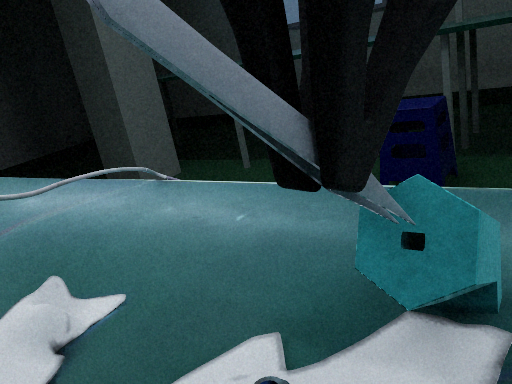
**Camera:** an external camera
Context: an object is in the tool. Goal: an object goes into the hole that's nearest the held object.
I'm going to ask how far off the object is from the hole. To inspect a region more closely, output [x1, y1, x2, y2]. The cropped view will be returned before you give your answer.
[360, 180, 460, 280]
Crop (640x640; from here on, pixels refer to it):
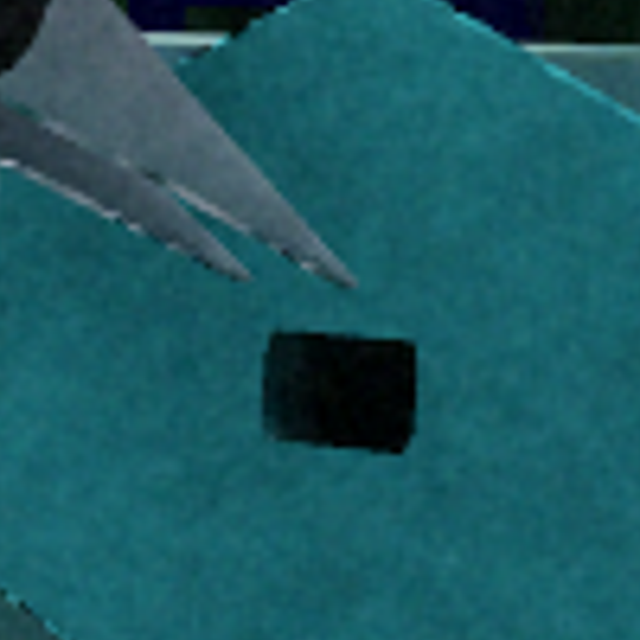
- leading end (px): [294, 280]
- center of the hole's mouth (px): [338, 391]
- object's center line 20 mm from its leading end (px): [146, 166]
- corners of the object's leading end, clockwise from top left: [235, 268], [357, 275], [356, 292], [233, 284]
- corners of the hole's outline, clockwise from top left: [266, 328], [419, 341], [412, 455], [258, 439]
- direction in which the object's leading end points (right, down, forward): [0.58, 0.30, 0.75]
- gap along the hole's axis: 12.5 mm
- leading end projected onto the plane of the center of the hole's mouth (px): [365, 299]
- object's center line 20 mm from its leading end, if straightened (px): [157, 242]
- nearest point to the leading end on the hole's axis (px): [265, 378]
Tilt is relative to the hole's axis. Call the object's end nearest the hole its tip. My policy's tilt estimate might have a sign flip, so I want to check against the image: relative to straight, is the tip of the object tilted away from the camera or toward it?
The tip is tilted toward the camera.
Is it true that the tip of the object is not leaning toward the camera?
No
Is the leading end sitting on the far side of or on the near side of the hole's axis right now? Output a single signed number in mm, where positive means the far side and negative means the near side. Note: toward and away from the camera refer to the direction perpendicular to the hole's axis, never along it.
-0.4
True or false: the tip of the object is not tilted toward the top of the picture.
True
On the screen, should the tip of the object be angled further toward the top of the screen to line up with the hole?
Yes
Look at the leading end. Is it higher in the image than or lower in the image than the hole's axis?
higher
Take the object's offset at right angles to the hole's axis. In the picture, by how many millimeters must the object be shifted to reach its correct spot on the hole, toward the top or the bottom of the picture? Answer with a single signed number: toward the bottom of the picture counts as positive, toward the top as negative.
+5.1 mm
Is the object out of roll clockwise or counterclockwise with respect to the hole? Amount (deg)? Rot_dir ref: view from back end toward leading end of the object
0 deg
